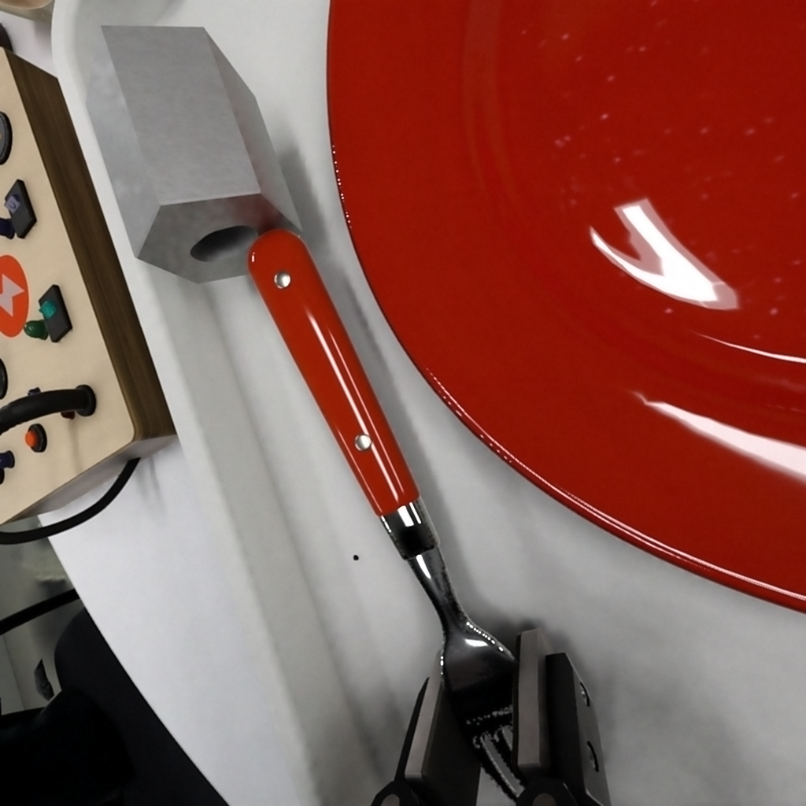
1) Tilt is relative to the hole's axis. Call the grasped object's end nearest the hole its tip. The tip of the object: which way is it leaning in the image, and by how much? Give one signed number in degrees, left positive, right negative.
6°

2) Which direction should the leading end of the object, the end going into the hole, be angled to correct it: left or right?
right

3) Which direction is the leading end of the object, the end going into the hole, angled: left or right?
left

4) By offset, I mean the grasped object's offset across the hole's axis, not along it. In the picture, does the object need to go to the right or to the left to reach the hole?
It needs to go to the left.

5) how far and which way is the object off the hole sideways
11.9 mm right
